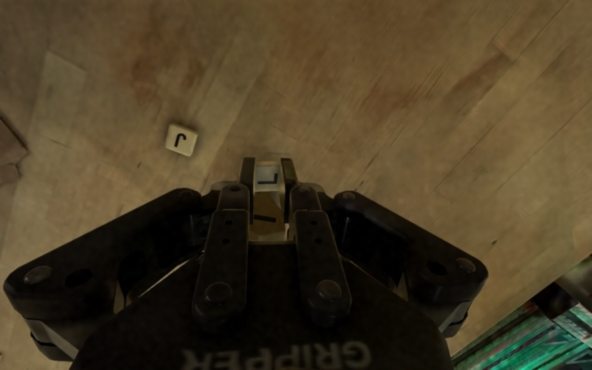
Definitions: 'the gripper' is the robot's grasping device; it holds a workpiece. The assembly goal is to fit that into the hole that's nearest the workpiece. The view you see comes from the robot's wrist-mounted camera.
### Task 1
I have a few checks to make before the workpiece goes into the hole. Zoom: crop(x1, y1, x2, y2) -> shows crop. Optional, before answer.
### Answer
crop(190, 130, 300, 240)
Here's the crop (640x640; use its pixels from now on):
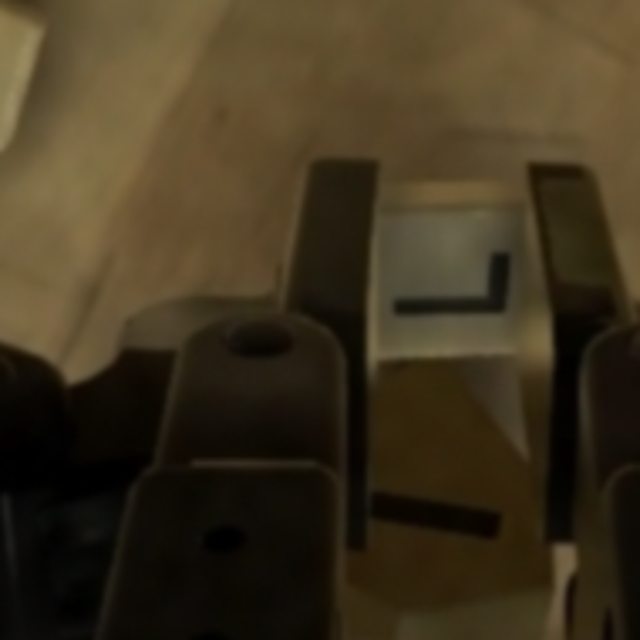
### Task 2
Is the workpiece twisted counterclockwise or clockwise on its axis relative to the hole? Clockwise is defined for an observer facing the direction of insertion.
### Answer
counterclockwise
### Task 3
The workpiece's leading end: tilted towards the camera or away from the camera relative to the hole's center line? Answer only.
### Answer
away
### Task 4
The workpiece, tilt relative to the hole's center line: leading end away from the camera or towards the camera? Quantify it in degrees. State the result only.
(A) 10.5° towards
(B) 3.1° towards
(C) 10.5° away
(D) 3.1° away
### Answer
C
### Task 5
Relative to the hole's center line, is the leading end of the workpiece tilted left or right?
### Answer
right
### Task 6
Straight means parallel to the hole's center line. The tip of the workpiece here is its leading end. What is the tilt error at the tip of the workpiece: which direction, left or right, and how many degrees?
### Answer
Right, 7.7°
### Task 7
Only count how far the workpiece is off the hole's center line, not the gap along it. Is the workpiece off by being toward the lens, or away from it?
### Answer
Toward the lens, 5 mm.
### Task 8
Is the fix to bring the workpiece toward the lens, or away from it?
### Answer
Away from the lens, 5 mm.
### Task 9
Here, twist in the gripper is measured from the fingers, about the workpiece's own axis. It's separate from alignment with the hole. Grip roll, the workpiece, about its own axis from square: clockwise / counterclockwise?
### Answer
counterclockwise
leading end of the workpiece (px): (449, 346)
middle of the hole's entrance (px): (414, 511)
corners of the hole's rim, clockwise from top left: (328, 482), (502, 512), (501, 541), (321, 510)
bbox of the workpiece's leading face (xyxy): [357, 331, 538, 363]
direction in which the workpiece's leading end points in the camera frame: [-0.09, 0.80, 0.59]
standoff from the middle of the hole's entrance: 24 mm
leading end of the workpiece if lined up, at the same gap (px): (453, 326)
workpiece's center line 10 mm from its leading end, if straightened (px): (467, 261)
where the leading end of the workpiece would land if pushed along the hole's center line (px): (409, 535)
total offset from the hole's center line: 5 mm
